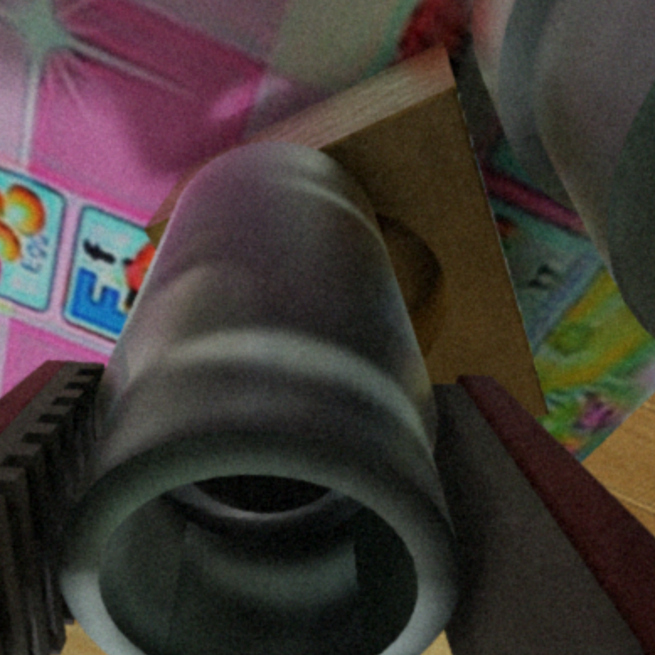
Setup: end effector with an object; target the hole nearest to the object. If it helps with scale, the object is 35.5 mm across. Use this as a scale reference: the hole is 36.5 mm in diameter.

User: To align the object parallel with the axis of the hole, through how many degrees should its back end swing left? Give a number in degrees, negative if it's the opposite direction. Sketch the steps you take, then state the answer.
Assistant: Leading end at (272, 253)
50 mm back along its center line: (264, 426)
If it were straight, that would be at (208, 446)
The difference has a component of 52.0 px right
At about 9.07 px/mm, that's 52.0 / 9.07 = 5.7 mm
Its back end leans asin(5.7 / 50) = 7° that way, so its leading end points left
=> 7
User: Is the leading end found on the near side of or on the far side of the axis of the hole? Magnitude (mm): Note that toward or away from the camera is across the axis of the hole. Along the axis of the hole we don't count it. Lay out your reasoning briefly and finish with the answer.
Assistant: Leading end at (272, 253), hole at (342, 308)
Gap along the axis ≈ 3.1 mm
Pushed straight in, it lands at (275, 245)
Its miss has a component of 46.6 px to the near side
Scale that way ≈ 5.19 px/mm
Offset = 46.6 / 5.19 = 9.0 mm
=> near side, 9.0 mm
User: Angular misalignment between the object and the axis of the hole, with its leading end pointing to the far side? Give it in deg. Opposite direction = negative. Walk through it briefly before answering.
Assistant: Leading end at (272, 253)
50 mm back along its center line: (264, 426)
If it were straight, that would be at (208, 446)
The difference has a component of 29.4 px to the near side
At about 6.79 px/mm, that's 29.4 / 6.79 = 4.3 mm
Its back end leans asin(4.3 / 50) = 5° that way, so its leading end points to the far side
=> 5
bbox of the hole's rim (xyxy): [243, 208, 447, 389]
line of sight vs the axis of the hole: 29 degrees
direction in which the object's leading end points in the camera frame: [0.04, -0.59, 0.80]
